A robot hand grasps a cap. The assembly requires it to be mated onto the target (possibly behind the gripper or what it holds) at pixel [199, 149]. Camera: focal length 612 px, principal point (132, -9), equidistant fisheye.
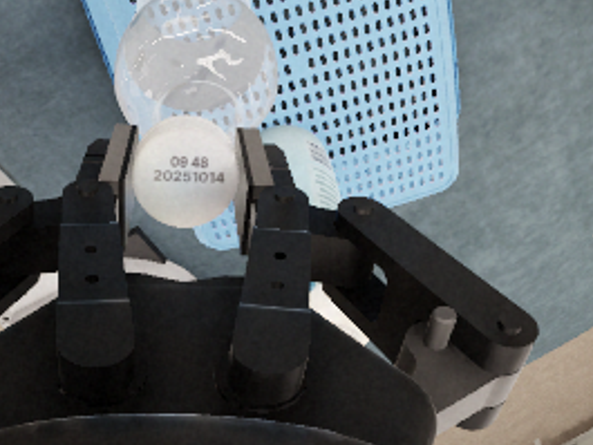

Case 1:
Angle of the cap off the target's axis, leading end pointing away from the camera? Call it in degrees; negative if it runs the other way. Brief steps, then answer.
Leading end at (185, 165)
10 mm back along its center line: (185, 174)
If it were straight, that would be at (185, 187)
The difference has a component of 11.4 px nearer to the camera
At about 2.76 px/mm, that's 11.4 / 2.76 = 4.1 mm
Its back end leans asin(4.1 / 10) = 24° that way, so its leading end points further from the camera
Final answer: 24
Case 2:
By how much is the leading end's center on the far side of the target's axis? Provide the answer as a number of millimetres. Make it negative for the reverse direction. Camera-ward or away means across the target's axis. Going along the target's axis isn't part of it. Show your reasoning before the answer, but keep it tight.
Leading end at (185, 165), target at (199, 149)
Gap along the axis ≈ 8.7 mm
Pushed straight on, it lands at (185, 148)
Its miss has a component of 1.2 px nearer to the camera
Scale that way ≈ 2.63 px/mm
Offset = 1.2 / 2.63 = 0.5 mm
Final answer: -0.5
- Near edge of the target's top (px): (198, 115)
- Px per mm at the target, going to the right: 3.3
